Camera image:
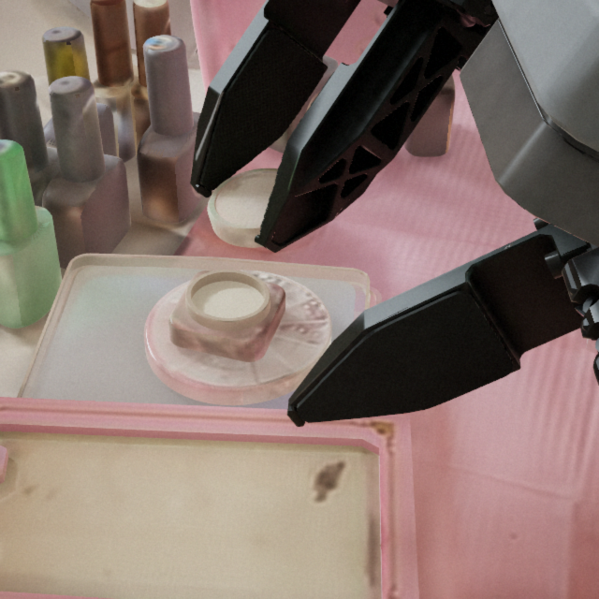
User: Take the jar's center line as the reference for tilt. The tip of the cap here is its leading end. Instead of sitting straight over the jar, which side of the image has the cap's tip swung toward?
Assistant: Right
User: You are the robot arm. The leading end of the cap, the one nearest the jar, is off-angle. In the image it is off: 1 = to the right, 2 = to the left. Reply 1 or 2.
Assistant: 1
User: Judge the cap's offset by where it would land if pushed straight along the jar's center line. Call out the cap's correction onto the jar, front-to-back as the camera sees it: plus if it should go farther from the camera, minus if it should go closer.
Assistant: -7.8 mm
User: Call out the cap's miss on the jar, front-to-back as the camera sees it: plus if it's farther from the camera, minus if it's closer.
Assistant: +7.8 mm
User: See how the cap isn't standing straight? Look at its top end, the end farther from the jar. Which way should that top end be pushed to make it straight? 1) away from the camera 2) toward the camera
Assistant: 1
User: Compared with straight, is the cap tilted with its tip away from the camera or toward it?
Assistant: It's tilted with its tip away from the camera.
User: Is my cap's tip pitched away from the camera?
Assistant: Yes.
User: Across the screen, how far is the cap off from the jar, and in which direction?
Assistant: 11.1 mm to the right
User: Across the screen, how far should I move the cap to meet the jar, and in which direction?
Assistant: 11.1 mm to the left
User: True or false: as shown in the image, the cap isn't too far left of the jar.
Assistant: True
